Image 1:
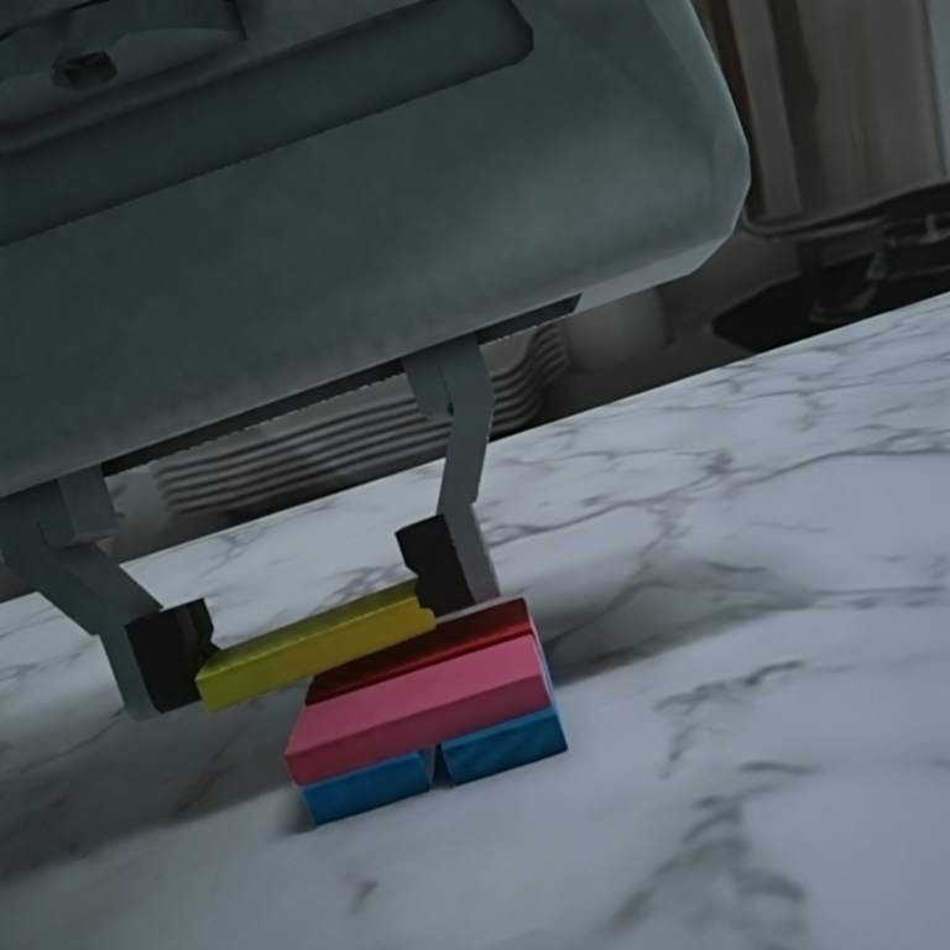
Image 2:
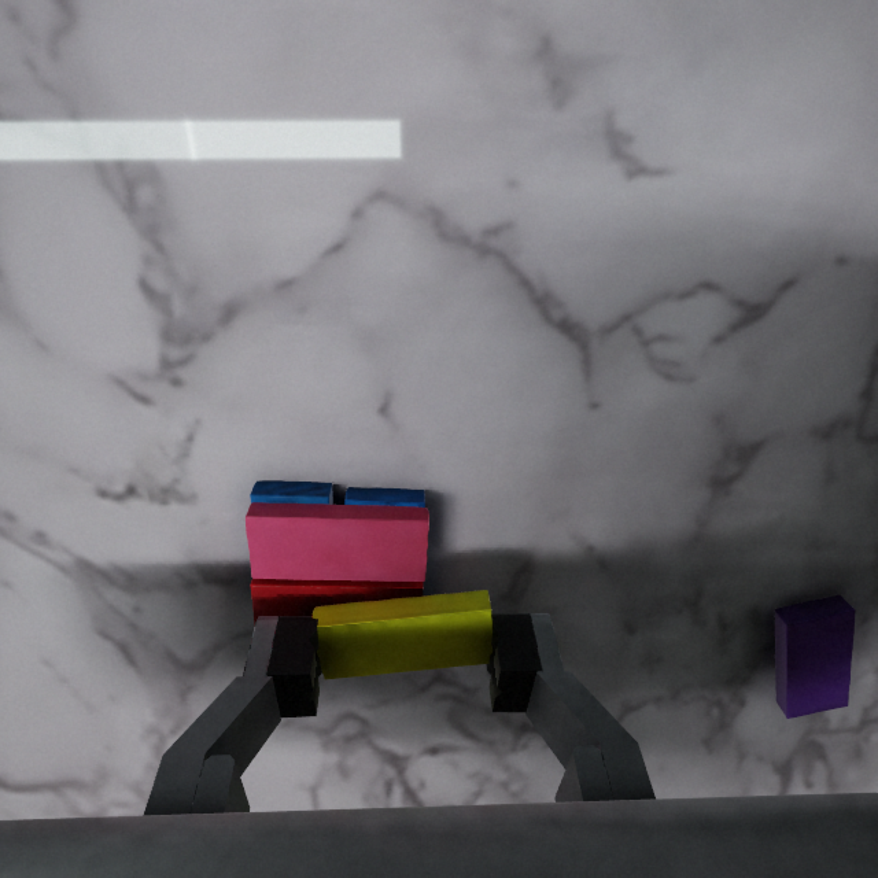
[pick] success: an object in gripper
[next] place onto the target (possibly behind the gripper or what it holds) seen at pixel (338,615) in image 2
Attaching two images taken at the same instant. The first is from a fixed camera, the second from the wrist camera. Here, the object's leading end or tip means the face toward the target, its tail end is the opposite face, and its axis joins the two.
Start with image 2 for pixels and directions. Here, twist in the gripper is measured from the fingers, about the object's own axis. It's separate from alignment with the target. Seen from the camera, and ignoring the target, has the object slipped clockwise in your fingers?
No
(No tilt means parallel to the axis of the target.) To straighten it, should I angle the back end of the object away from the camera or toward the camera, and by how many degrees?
Toward the camera, 4 degrees
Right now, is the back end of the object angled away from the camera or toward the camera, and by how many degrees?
Away from the camera, 4 degrees
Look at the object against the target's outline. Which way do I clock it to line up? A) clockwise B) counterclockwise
A
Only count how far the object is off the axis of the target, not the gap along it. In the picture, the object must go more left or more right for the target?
More left
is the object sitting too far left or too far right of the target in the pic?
too far right
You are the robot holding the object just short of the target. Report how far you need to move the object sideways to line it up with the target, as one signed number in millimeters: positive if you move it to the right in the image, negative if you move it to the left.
-17.1 mm
